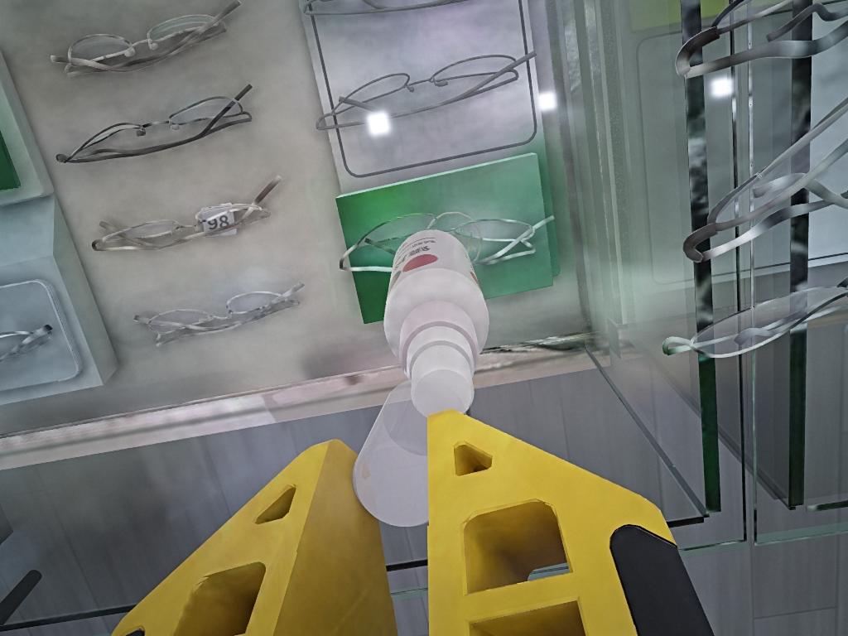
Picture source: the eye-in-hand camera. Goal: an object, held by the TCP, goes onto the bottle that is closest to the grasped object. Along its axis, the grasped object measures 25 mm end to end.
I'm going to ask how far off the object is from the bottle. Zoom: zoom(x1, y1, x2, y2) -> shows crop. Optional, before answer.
zoom(360, 360, 550, 550)
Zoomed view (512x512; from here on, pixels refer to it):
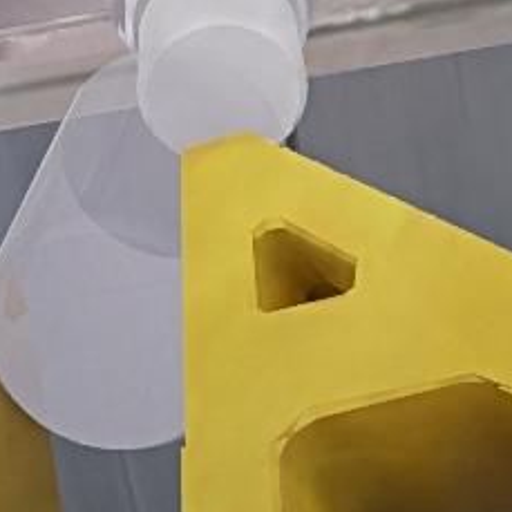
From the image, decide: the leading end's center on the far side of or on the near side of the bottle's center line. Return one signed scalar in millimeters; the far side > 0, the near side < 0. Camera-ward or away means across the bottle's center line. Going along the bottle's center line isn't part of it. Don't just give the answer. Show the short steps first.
Leading end at [173, 155], bottle at [222, 96]
Gap along the axis ≈ 5.1 mm
Pushed straight on, it lands at [173, 123]
Its miss has a component of 25.8 px to the far side
Scale that way ≈ 12.23 px/mm
Offset = 25.8 / 12.23 = 2.1 mm
Final answer: 2.1
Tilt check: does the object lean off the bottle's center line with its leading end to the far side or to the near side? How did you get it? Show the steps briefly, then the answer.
Leading end at [173, 155]
20 mm back along its center line: [123, 297]
If it were straight, that would be at [170, 311]
The difference has a component of 12.6 px to the near side
At about 14.57 px/mm, that's 12.6 / 14.57 = 0.9 mm
Its tail end leans asin(0.9 / 20) = 3° that way, so its leading end points to the far side
Final answer: Far side
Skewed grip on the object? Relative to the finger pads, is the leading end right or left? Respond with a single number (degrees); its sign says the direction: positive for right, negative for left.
0
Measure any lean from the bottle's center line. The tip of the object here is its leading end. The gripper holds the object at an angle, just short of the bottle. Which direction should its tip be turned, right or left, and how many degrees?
Left, 8 degrees
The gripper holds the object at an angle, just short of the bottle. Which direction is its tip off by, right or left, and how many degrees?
Right, 8 degrees
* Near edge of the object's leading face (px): [171, 48]
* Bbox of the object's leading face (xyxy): [61, 48, 287, 258]
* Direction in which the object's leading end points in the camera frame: [0.15, -0.27, 0.95]
